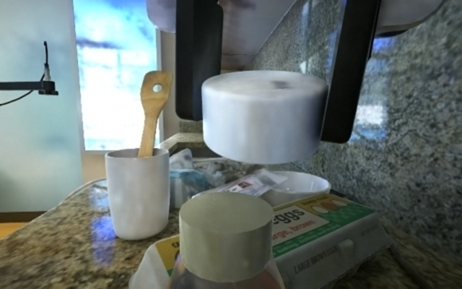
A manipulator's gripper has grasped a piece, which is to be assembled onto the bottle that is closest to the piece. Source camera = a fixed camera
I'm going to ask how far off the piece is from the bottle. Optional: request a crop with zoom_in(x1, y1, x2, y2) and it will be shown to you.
zoom_in(120, 19, 390, 289)
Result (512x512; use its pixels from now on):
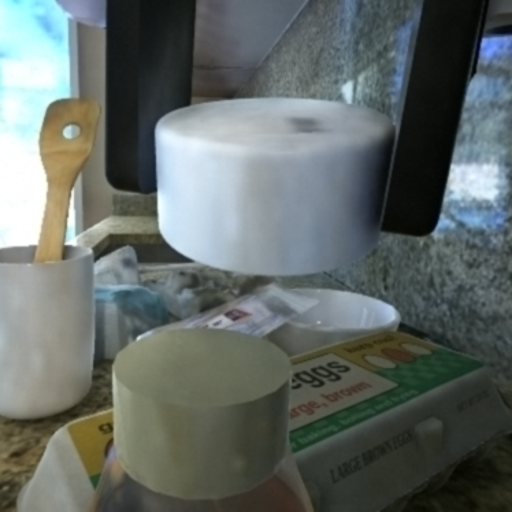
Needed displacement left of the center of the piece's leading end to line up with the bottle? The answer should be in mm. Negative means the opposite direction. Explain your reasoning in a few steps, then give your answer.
Leading end at [267, 217], bottle at [202, 358]
Gap along the axis ≈ 28.7 mm
Pushed straight on, it lands at [262, 360]
Its miss has a component of 60.5 px right
Scale that way ≈ 4.99 px/mm
Offset = 60.5 / 4.99 = 12.1 mm
So: +12.1
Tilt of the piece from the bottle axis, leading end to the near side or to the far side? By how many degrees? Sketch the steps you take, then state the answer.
If it were straight, the piece would be seen about 85° from end-on
It's seen about 65° from end-on
Its top leans 85 - 65 = 20° to the near side, so its leading end points to the far side
So: 20 degrees to the far side
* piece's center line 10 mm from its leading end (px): [269, 167]
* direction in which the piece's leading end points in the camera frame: [0.03, 0.88, 0.47]
